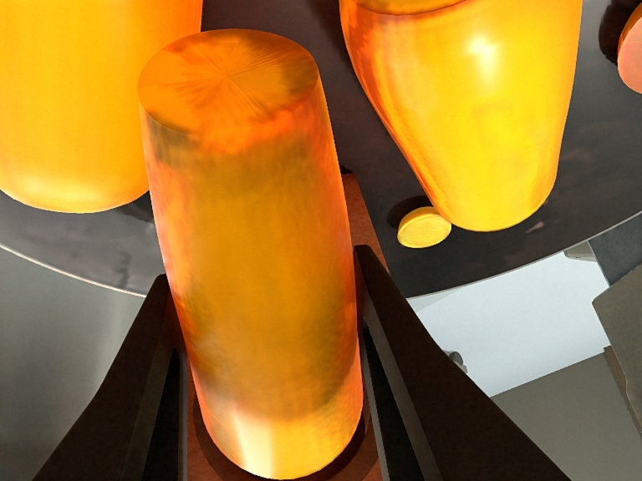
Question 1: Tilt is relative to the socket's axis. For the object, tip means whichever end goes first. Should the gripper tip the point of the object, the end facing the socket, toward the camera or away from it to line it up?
Away from it
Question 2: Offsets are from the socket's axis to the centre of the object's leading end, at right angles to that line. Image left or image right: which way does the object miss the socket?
Image left
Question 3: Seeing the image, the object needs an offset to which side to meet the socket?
The right
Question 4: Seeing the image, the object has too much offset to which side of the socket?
The left
